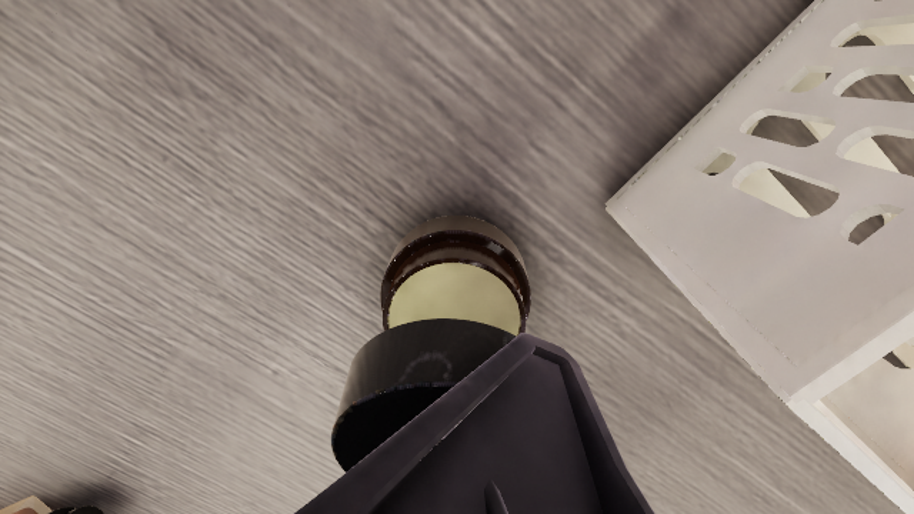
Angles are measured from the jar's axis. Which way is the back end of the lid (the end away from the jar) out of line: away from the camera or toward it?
Away from the camera

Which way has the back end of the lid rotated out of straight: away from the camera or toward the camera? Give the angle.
Away from the camera, 15°
